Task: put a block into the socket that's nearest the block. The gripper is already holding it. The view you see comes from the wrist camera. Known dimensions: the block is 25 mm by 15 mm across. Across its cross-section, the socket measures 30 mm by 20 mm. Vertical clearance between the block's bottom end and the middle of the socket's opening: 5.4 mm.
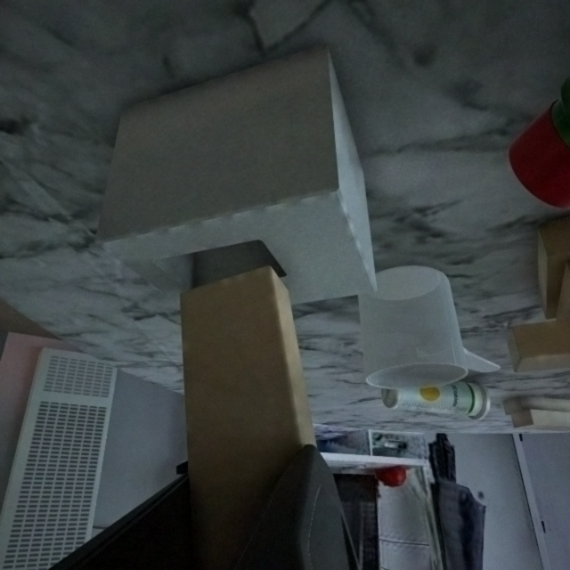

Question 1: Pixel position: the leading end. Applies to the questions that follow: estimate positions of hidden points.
(235, 290)
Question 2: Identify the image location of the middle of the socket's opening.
(222, 268)
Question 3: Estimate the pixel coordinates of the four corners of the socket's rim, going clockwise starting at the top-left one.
(151, 260), (260, 238), (287, 276), (190, 292)
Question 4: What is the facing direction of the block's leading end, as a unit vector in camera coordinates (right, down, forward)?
[-0.16, -0.86, 0.49]
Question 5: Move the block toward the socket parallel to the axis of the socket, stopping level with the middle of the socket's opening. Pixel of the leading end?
(235, 272)
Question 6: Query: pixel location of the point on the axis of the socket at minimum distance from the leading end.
(221, 286)
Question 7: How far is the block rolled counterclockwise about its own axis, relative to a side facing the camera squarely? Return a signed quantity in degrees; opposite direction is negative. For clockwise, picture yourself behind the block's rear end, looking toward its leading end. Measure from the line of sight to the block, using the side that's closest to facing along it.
20
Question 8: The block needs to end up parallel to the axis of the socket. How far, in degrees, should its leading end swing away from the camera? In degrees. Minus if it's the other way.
-4
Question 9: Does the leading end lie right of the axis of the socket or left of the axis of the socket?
Right
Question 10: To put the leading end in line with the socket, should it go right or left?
Left
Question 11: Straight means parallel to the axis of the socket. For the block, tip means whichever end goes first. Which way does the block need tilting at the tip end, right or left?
Right
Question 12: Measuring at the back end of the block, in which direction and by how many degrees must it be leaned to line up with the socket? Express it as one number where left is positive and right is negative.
+8°
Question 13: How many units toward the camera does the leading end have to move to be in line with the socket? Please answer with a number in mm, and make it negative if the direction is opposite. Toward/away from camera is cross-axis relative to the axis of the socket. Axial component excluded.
2
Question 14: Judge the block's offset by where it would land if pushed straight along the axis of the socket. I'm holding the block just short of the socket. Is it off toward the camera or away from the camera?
It's off away from the camera.
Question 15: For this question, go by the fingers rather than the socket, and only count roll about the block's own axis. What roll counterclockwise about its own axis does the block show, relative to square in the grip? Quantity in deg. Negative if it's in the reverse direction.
-2
